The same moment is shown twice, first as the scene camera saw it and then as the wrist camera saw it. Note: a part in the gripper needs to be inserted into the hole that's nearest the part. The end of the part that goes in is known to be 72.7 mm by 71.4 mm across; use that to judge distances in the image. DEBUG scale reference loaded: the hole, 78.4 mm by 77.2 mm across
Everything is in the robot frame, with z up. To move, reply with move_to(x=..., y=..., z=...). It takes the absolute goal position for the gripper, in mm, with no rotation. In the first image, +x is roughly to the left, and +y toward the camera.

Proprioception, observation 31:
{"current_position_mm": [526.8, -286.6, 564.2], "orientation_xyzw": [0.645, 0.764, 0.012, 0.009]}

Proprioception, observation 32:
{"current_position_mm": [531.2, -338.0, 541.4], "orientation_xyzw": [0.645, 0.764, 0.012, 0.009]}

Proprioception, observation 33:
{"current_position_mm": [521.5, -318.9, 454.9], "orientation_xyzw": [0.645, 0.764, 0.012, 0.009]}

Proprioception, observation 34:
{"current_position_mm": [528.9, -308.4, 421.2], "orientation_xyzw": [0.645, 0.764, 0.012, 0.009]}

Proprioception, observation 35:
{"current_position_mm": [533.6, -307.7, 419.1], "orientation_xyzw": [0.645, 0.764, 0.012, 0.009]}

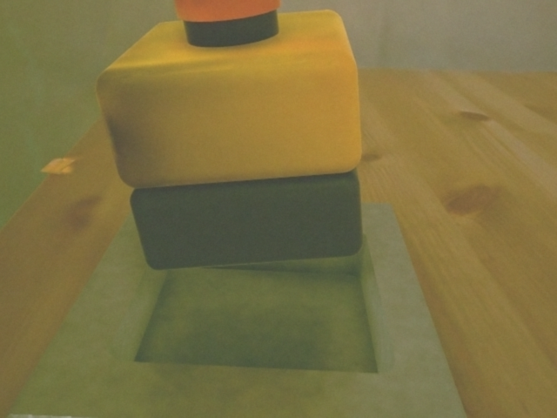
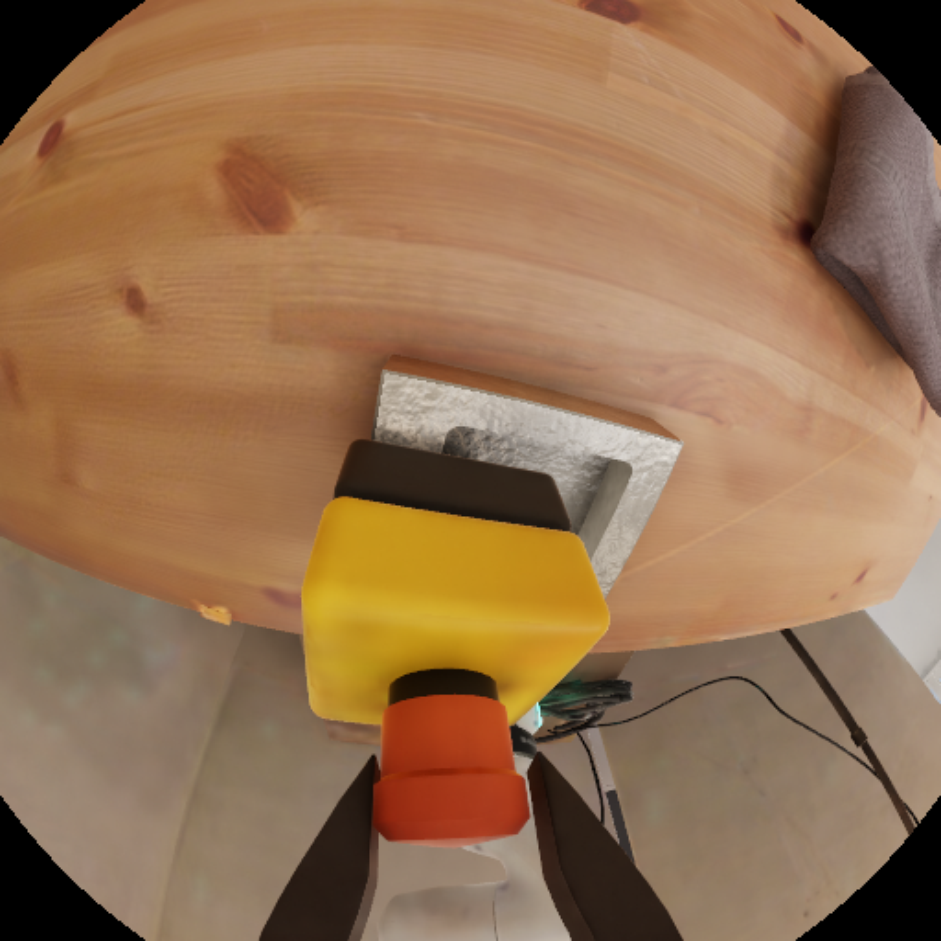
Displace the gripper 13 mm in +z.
move_to(x=533.6, y=-307.7, z=432.1)

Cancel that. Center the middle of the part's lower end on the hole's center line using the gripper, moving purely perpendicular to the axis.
move_to(x=531.9, y=-272.4, z=419.1)
